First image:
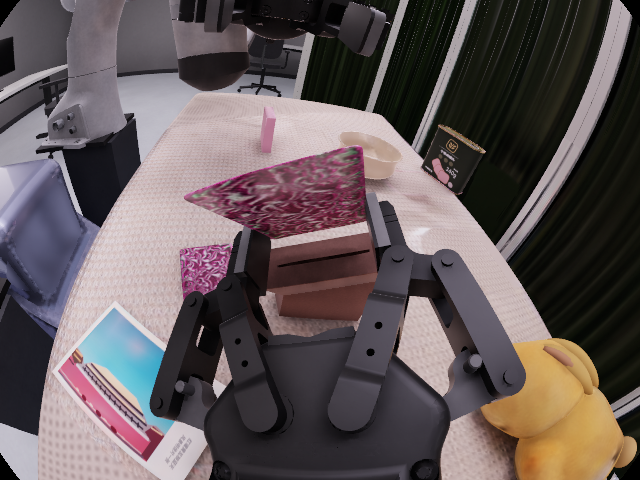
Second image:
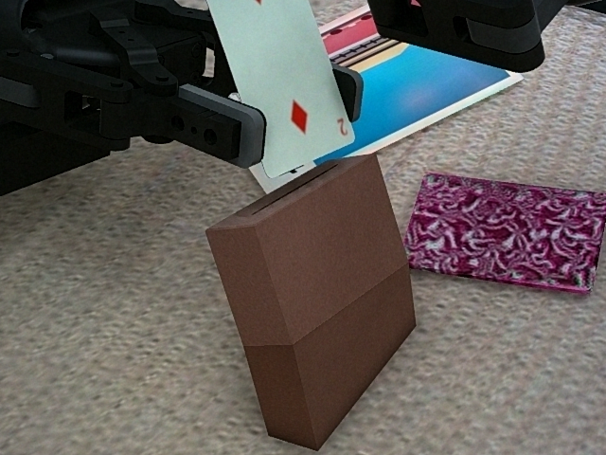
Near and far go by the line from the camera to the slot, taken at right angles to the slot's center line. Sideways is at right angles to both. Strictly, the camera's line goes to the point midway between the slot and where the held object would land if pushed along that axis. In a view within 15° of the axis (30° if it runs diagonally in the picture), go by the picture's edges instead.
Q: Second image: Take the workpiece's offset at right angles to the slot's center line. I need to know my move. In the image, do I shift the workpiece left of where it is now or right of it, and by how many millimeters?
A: Left of it, 10.0 mm
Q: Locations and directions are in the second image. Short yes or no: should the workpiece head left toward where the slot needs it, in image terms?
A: Yes
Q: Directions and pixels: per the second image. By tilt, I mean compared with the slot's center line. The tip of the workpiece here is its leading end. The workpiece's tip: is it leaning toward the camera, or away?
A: toward
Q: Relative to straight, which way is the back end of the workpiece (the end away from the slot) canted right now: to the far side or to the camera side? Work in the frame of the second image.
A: Far side
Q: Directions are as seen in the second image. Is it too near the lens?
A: Yes
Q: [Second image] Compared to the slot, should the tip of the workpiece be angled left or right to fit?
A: Left.
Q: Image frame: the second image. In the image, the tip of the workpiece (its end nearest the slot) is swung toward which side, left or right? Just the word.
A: right
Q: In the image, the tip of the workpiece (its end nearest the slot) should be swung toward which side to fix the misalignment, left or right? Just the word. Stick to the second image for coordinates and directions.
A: left
